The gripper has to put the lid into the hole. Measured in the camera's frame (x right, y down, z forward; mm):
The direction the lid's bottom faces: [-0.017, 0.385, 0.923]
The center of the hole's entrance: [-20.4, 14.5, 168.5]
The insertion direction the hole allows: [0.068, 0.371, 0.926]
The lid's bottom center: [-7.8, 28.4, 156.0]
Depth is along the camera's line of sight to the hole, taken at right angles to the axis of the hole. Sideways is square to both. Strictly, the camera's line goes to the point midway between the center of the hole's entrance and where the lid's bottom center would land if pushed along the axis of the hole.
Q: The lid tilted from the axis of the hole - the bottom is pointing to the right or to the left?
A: left

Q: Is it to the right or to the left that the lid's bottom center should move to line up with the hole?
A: left

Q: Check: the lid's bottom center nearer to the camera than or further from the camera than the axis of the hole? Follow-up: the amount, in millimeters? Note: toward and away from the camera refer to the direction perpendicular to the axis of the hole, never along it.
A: nearer, 21.9 mm
